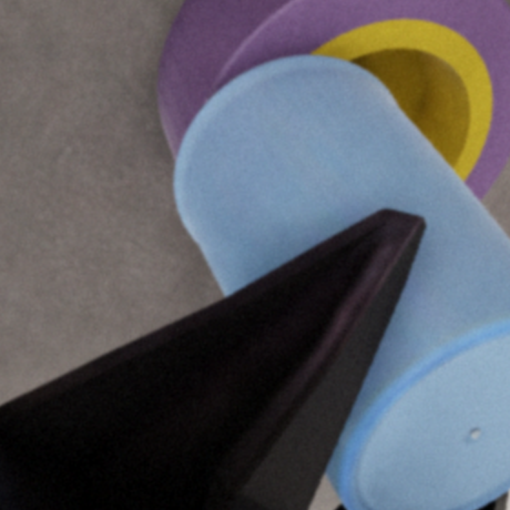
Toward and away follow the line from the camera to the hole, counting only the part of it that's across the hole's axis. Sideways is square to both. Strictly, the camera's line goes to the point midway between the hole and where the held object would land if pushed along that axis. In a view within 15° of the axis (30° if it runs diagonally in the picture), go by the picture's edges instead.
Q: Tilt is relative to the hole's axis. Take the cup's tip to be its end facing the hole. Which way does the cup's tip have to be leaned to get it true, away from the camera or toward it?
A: Toward
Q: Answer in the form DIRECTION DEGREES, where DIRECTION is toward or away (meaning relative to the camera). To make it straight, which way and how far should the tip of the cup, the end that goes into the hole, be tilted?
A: toward 7
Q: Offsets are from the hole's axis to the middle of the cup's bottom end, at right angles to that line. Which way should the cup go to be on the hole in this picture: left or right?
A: right
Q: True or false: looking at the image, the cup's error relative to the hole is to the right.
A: False
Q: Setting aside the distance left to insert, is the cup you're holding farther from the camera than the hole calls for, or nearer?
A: Nearer
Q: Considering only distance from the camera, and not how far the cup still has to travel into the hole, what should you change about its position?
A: Move it farther from the camera
